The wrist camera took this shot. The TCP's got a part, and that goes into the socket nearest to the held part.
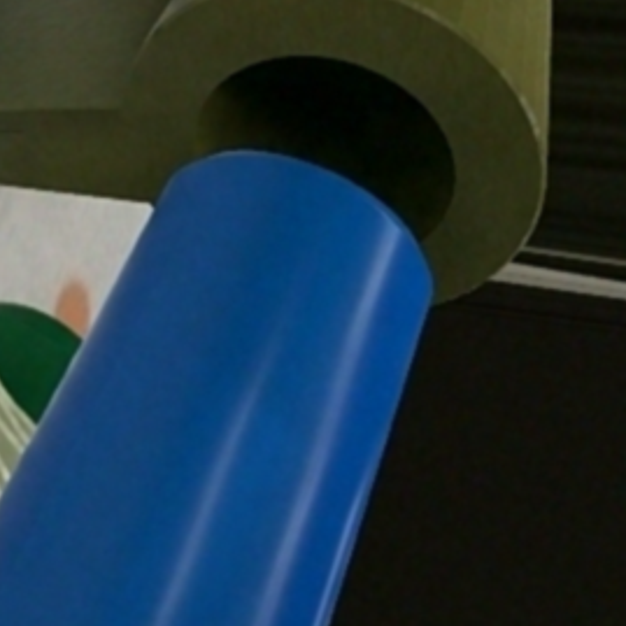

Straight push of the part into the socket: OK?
Not yet. Tilt the part's tail end 5 deg to the right and 16 deg nearer to the camera, pivoting on its leading end. Then push it straight in.
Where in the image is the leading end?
[300, 230]
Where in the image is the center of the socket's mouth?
[319, 166]
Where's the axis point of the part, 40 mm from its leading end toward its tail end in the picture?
[165, 549]
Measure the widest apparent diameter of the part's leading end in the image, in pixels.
269 px
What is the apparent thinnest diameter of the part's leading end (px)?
128 px
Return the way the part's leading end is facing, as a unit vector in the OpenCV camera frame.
[0.40, -0.72, 0.56]
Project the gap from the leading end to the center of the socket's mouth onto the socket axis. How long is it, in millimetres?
12.1 mm
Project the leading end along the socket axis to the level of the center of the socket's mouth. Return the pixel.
[319, 169]
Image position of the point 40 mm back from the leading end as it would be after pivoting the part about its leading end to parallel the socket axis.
[207, 524]
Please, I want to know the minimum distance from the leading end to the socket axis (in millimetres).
0.4 mm
